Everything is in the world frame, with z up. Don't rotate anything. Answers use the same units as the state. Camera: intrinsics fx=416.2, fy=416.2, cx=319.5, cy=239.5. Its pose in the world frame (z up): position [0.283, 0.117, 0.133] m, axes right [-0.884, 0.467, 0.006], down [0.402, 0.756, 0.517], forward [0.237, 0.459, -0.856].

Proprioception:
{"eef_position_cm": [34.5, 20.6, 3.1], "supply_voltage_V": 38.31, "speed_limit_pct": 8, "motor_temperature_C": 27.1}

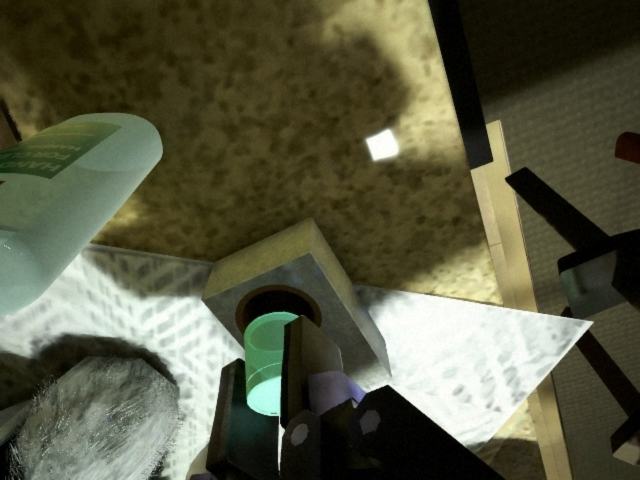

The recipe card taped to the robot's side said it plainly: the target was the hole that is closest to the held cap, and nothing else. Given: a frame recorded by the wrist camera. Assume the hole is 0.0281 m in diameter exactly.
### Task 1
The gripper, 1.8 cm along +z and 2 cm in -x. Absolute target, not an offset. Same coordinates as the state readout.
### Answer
[32.5, 20.6, 4.9]
